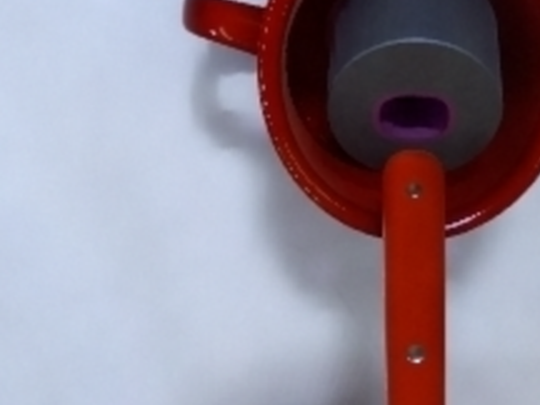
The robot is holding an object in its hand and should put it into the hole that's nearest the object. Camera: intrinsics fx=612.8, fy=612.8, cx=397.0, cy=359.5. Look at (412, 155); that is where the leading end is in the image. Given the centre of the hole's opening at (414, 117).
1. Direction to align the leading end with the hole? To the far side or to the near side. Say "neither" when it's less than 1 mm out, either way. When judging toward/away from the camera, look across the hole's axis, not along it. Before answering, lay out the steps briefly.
Leading end at (412, 155), hole at (414, 117)
Gap along the axis ≈ 11.9 mm
Pushed straight in, it lands at (412, 125)
Its miss has a component of 7.6 px to the far side
Scale that way ≈ 2.54 px/mm
Offset = 7.6 / 2.54 = 3.0 mm
Final answer: near side
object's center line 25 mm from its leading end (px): (413, 224)
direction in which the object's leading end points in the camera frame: [0.00, -0.91, 0.42]
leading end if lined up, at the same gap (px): (414, 148)
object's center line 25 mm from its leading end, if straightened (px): (412, 224)
